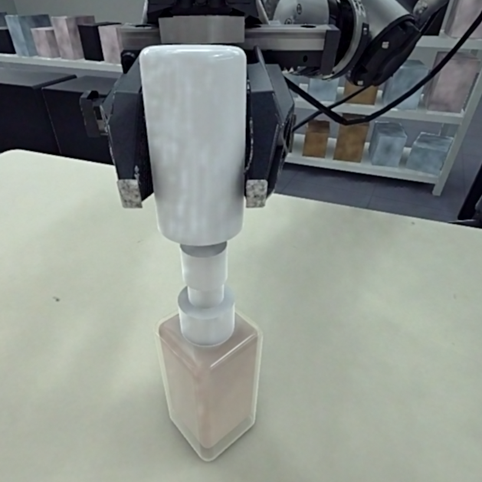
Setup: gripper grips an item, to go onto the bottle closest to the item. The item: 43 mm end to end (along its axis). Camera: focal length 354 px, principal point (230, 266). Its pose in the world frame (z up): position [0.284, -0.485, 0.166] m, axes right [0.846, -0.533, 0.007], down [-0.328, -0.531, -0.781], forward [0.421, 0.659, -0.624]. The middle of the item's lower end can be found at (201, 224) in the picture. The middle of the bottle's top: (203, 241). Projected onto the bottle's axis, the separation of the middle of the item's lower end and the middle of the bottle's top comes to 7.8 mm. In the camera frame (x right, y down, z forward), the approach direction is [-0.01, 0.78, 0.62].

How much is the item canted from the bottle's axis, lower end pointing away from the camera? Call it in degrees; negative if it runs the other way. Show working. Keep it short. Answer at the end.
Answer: Lower end at (201, 224)
30 mm back along its center line: (195, 110)
If it were straight, that would be at (195, 112)
The difference has a component of 2.8 px away from the camera
At about 1.21 px/mm, that's 2.8 / 1.21 = 2.3 mm
Its tail end leans asin(2.3 / 30) = 4° that way, so its lower end points towards the camera
Final answer: -4
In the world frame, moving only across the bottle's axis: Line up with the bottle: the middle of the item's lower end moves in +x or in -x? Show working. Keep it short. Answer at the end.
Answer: Move right ≈ 0.4 mm, along [0.89, -0.46, 0.00]
Move away from the camera ≈ 3.0 mm, along [0.46, 0.89, 0.00]
x: 0.4 × 0.89 + 3.0 × 0.46 = 1.7 mm
Final answer: +x
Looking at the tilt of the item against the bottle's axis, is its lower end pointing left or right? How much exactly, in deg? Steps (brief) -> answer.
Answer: Lower end at (201, 224)
30 mm back along its center line: (195, 110)
If it were straight, that would be at (195, 112)
The difference has a component of 0.6 px right
At about 4.32 px/mm, that's 0.6 / 4.32 = 0.1 mm
Its tail end leans asin(0.1 / 30) = 0° that way
Final answer: 0°
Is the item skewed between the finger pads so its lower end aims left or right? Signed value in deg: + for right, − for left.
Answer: -1
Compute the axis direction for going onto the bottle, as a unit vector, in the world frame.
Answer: [0.00, 0.00, -1.00]
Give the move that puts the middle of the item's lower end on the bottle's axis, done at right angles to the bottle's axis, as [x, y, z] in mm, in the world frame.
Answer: [1.8, 2.5, 0.0]
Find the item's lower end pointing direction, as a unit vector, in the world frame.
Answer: [-0.04, -0.07, -1.00]
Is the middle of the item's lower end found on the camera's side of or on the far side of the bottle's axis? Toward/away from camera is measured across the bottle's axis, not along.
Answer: camera's side
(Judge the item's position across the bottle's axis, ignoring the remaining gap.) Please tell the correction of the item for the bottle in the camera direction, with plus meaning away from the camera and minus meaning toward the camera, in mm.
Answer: +3.0 mm
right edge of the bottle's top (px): (227, 240)
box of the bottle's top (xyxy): [179, 228, 227, 255]
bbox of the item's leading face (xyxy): [158, 206, 243, 246]
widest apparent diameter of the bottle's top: 48 px
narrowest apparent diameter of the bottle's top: 27 px
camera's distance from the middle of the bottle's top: 10.8 cm
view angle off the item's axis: 63°
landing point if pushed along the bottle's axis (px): (202, 247)
